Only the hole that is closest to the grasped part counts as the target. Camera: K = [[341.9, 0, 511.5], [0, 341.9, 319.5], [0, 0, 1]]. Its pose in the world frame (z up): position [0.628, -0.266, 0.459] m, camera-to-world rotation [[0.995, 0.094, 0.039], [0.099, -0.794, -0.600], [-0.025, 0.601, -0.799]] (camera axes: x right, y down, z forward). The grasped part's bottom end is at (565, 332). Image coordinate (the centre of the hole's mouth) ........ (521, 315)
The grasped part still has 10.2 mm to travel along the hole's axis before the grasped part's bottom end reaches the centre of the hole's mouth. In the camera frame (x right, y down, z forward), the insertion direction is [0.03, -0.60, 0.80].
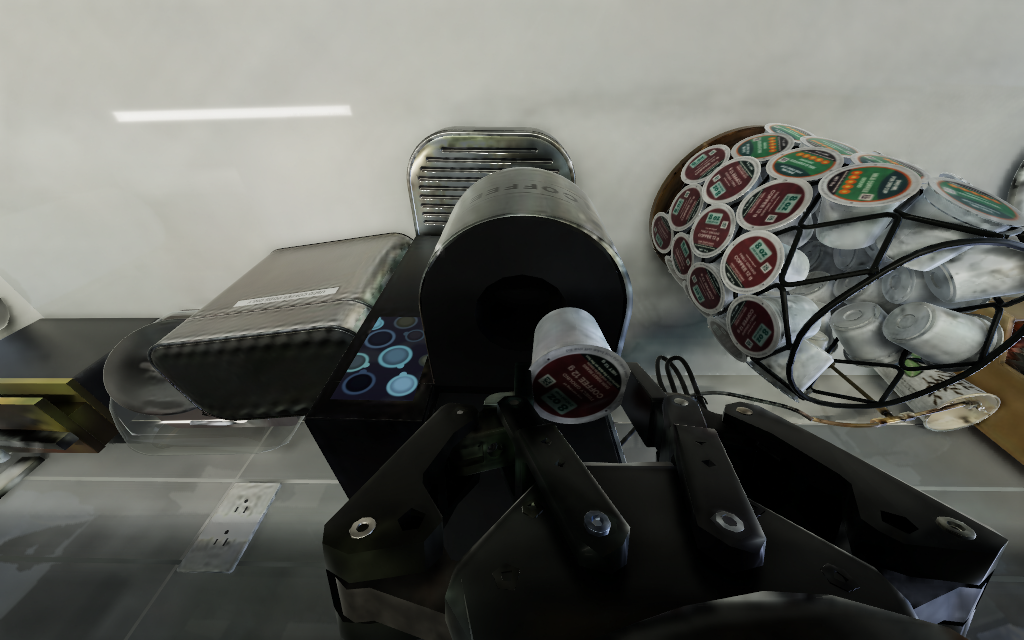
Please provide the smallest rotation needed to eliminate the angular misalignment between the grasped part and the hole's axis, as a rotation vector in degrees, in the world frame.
[4, 0, 0]
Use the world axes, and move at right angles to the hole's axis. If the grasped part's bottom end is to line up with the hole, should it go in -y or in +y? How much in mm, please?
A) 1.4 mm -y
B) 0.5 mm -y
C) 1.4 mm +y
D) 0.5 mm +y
C
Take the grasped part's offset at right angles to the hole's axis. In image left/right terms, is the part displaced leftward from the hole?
No
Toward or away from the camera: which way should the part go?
Toward the camera
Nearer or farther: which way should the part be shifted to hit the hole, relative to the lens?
Nearer
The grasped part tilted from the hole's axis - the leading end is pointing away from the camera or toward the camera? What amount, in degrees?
4° away
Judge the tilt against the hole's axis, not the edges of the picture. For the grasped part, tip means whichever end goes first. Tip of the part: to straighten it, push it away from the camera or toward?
Toward
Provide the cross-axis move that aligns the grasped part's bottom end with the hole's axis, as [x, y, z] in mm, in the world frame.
[-25.8, 1.4, 0.0]
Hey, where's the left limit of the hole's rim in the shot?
(474, 319)
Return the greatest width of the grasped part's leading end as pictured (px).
62
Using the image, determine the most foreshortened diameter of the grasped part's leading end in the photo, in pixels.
49
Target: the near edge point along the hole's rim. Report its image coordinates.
(516, 274)
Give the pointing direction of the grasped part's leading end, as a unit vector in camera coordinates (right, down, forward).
[0.02, -0.55, 0.84]
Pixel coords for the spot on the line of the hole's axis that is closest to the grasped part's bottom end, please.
(521, 326)
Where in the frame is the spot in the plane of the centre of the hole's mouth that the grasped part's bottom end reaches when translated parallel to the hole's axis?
(563, 321)
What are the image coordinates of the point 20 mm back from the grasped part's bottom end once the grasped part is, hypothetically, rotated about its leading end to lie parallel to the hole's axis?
(569, 356)
